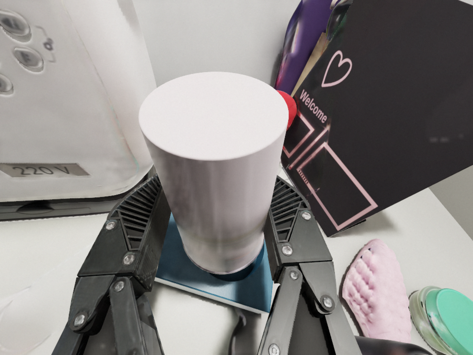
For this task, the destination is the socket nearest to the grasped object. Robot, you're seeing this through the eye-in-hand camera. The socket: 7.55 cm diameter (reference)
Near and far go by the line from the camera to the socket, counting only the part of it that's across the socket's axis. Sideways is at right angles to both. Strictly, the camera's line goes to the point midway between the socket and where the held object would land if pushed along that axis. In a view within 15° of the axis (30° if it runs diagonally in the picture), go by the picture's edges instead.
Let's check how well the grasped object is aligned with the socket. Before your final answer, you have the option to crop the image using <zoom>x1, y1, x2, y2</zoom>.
<zoom>110, 75, 390, 355</zoom>
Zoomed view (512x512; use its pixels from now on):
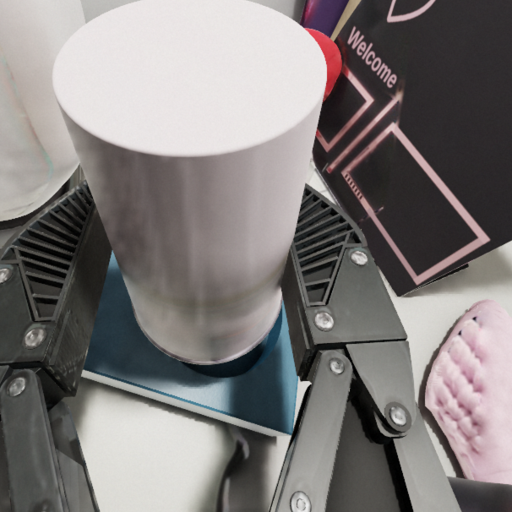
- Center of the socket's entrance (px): [220, 303]
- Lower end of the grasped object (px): [207, 280]
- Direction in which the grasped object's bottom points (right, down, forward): [-0.02, 0.60, 0.80]
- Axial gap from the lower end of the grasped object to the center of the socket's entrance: 36.3 mm
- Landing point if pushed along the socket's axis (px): [196, 303]
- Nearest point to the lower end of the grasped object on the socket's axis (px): [236, 280]
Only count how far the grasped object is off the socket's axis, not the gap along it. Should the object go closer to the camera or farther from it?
Farther
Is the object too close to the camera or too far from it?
Too close
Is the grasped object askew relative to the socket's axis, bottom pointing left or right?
Right
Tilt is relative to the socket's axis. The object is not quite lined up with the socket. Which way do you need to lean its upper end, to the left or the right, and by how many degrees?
To the right, 11°
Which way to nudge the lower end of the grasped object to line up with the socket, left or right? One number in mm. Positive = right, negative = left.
11.8
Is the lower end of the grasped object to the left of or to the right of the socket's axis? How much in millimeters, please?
11.8 mm left
